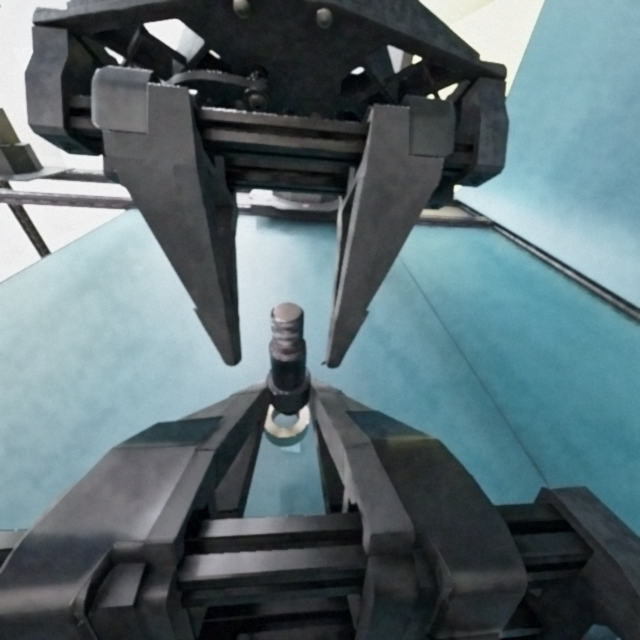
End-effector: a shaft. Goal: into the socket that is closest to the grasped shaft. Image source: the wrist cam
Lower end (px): (289, 406)
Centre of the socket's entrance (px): (285, 414)
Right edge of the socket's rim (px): (300, 414)
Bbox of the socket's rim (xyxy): [271, 402, 300, 428]
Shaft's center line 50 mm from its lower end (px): (287, 342)
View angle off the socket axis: 32°
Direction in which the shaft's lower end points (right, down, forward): [-0.07, 0.72, 0.69]
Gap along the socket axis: 7 mm
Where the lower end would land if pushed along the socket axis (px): (289, 414)
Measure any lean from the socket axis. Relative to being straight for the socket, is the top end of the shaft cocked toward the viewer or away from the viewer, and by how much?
Toward the viewer, 5°
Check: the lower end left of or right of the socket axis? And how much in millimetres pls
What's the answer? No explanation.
Right, 2 mm
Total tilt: 5°
